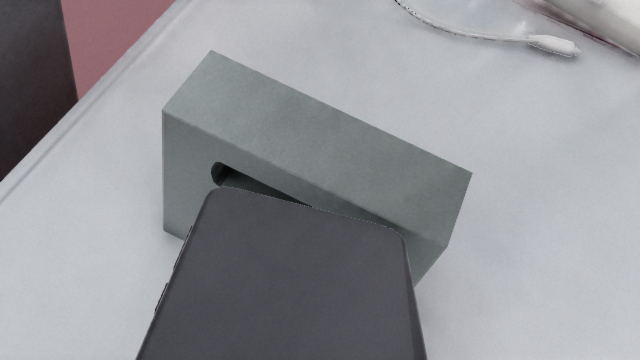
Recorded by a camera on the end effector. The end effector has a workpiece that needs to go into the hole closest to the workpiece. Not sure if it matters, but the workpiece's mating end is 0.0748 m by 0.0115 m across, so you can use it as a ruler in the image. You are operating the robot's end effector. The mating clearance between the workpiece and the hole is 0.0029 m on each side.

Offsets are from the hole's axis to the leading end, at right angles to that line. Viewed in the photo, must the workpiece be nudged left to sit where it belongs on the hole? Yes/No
Yes
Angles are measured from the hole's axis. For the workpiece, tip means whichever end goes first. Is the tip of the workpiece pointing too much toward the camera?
No
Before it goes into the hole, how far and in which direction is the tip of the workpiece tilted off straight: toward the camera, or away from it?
31° away from the camera
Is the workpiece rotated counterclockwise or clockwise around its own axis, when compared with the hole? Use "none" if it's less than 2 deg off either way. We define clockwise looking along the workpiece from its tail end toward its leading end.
Counterclockwise
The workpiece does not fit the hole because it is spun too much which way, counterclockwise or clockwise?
counterclockwise
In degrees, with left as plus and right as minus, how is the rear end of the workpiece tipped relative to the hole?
-11°
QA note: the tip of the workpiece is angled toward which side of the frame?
Left
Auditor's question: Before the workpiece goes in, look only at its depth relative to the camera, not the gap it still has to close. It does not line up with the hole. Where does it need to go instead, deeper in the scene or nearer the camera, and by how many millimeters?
Deeper in the scene, 17.6 mm
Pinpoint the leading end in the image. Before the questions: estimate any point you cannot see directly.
(305, 216)
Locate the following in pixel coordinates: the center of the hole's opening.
(299, 213)
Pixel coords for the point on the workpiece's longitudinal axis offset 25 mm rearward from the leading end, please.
(302, 252)
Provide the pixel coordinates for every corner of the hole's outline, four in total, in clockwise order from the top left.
(212, 158), (395, 247), (383, 266), (209, 182)
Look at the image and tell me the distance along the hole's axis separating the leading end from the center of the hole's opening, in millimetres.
10.8
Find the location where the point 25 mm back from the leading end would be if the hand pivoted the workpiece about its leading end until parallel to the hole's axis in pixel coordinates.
(276, 270)
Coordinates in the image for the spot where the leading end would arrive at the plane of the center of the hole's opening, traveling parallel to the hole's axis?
(317, 195)
